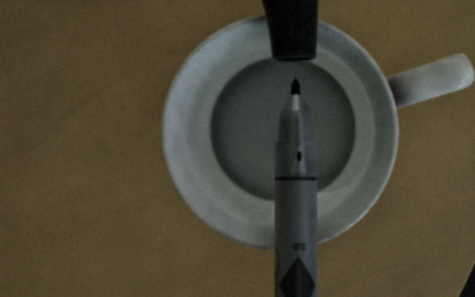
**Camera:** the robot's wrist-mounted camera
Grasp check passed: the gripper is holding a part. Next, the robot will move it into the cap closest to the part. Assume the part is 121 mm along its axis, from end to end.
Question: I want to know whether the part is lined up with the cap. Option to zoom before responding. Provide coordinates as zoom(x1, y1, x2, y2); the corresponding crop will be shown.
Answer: zoom(240, 20, 350, 130)
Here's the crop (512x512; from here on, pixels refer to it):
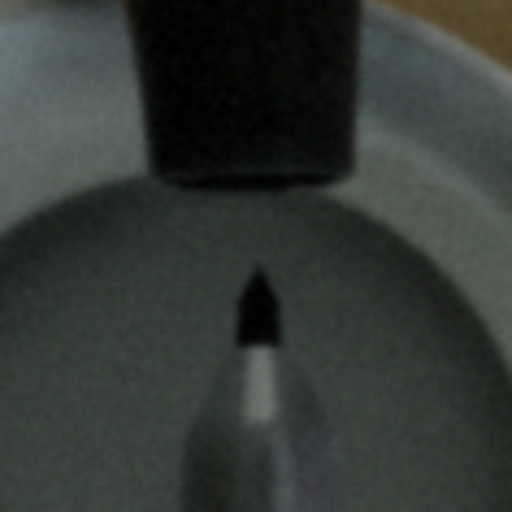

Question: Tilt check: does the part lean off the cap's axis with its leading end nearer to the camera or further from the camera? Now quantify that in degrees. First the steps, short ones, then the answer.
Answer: If it were straight, the part would be seen about 86° from end-on
It's seen about 79° from end-on
Its tail end leans 86 - 79 = 7° nearer to the camera, so its leading end points further from the camera
So: Further, 7 degrees
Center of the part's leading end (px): (258, 263)
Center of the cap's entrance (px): (251, 180)
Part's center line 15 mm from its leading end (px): (258, 454)
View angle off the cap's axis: 84 degrees
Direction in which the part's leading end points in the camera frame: [0.01, -1.00, 0.06]
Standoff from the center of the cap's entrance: 6.6 mm
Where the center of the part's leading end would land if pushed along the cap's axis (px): (259, 178)
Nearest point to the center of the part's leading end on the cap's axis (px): (250, 264)
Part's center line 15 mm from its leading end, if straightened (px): (256, 456)
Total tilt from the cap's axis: 7 degrees
